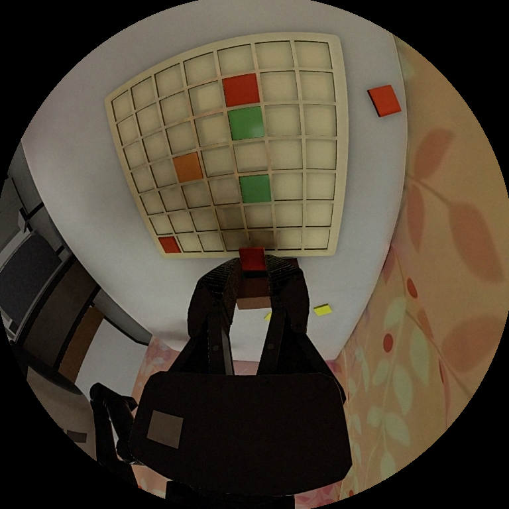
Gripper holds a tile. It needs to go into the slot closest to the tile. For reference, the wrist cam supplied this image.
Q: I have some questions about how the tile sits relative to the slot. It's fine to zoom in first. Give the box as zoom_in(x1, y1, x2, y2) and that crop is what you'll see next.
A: zoom_in(200, 220, 300, 320)
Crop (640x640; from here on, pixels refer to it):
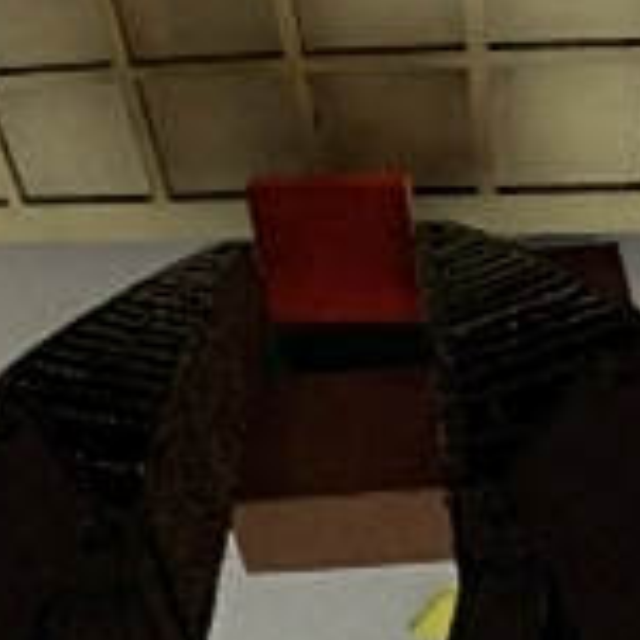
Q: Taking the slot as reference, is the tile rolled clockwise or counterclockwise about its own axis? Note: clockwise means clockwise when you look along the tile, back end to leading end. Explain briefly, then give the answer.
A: Across its leading end, its midline runs from (274, 313) to (424, 314)
Matched to the slot, that would run from (272, 322) to (424, 306)
So it's rolled about 10° clockwise
Answer: clockwise
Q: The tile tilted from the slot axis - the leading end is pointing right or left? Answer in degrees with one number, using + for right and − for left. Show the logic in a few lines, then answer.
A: Leading end at (348, 314)
20 mm back along its center line: (330, 209)
If it were straight, that would be at (332, 222)
The difference has a component of 0.4 px left
At about 6.52 px/mm, that's 0.4 / 6.52 = 0.1 mm
Its back end leans asin(0.1 / 20) = 0° that way
Answer: 0
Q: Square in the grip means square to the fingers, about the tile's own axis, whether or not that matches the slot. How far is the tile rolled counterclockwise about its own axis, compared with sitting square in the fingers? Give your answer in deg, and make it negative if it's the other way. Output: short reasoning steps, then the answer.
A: Across its leading end, its midline runs from (274, 313) to (424, 314)
Square in the fingers, that would run from (272, 321) to (424, 306)
So it's rolled about 10° clockwise
Answer: -10
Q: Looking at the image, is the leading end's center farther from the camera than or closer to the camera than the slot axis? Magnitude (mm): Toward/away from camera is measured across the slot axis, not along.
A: farther, 0.8 mm
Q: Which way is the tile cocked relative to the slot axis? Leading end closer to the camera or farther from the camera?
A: closer
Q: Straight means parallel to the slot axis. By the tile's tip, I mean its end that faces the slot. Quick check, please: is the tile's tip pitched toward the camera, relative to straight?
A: Yes
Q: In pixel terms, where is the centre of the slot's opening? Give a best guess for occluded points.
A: (368, 347)
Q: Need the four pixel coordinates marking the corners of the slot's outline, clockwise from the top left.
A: (279, 335), (458, 320), (462, 359), (277, 375)
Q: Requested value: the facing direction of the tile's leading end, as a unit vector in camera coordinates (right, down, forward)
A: [0.14, 0.85, 0.51]
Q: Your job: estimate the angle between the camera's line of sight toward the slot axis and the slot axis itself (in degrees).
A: 43°
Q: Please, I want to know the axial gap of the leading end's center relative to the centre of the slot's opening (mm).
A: 7.8 mm
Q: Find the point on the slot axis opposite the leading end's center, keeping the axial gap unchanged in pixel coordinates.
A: (363, 315)
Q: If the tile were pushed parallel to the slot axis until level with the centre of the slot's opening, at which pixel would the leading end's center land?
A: (353, 346)
